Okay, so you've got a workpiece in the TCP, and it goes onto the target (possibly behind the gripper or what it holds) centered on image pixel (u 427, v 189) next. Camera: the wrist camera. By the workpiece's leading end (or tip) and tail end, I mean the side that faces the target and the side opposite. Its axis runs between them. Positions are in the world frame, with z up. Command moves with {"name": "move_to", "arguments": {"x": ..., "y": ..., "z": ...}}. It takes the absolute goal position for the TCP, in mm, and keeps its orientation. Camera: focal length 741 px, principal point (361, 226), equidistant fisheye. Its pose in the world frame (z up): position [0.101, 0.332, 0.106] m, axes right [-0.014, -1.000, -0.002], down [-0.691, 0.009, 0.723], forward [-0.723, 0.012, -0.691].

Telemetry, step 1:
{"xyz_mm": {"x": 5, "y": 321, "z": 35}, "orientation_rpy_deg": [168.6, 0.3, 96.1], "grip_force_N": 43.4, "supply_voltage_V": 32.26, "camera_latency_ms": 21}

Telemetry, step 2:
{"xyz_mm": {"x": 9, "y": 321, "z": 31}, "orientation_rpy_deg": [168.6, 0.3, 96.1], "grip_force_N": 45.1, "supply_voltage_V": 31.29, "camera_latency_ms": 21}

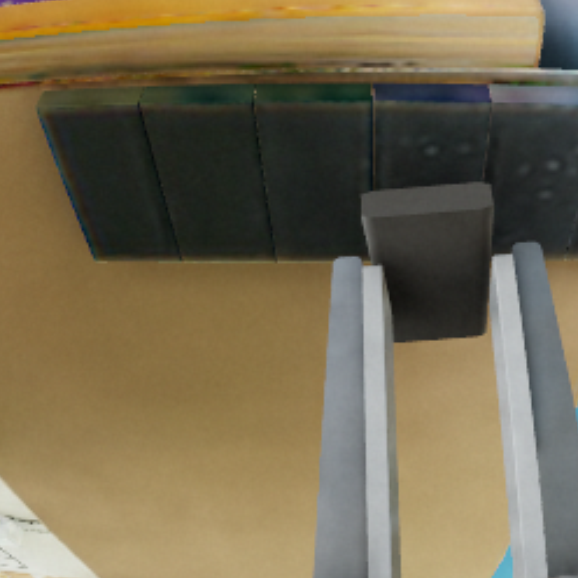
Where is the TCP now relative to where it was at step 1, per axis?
{"x": 4, "y": 0, "z": -4}
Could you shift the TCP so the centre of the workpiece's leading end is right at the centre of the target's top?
{"name": "move_to", "arguments": {"x": 9, "y": 321, "z": 14}}
